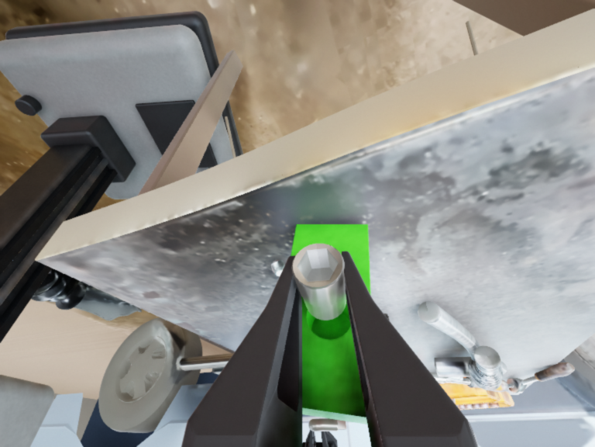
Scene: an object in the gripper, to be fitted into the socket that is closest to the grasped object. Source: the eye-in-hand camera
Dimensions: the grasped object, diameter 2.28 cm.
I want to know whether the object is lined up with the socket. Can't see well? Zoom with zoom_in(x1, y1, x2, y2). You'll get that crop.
zoom_in(250, 240, 390, 380)
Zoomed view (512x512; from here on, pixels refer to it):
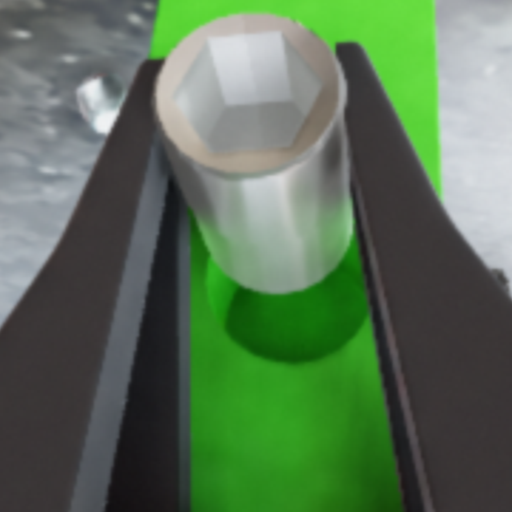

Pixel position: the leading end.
(277, 220)

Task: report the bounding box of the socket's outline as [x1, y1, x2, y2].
[205, 197, 374, 364]

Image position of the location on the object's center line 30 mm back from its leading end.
(254, 121)

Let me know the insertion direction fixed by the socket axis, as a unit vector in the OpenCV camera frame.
[0.16, 0.64, 0.75]

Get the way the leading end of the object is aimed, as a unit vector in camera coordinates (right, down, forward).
[0.18, 0.63, 0.76]

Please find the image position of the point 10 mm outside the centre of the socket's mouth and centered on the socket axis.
(284, 249)

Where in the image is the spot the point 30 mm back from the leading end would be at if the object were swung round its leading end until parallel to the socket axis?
(257, 119)

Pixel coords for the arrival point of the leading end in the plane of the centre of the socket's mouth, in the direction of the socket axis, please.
(279, 230)

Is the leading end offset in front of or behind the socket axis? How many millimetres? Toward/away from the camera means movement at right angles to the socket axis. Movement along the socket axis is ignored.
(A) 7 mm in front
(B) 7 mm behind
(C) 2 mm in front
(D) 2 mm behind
B

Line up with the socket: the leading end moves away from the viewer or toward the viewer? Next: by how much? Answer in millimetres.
Toward, 7 mm
